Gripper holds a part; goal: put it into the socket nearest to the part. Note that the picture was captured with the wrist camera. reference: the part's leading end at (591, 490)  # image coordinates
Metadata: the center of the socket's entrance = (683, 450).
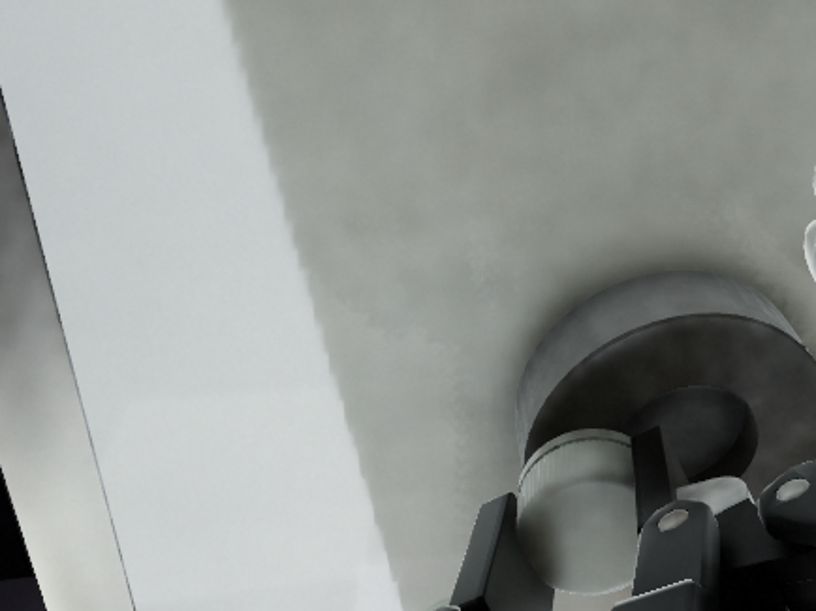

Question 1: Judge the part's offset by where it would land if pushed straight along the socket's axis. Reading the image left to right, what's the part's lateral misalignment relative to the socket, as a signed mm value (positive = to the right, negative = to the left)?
-22 mm
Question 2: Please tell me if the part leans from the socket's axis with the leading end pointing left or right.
Right
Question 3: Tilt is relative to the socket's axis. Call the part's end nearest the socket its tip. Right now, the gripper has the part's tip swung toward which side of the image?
Right
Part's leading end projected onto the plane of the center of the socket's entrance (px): (586, 471)
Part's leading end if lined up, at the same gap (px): (691, 468)
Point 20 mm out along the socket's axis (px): (711, 517)
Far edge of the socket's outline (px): (699, 504)
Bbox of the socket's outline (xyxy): [606, 385, 758, 510]
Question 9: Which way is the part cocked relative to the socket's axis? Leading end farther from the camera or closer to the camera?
Farther
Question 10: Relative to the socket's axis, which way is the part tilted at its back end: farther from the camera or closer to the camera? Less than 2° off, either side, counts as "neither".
Closer
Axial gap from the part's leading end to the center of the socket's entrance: 6 mm
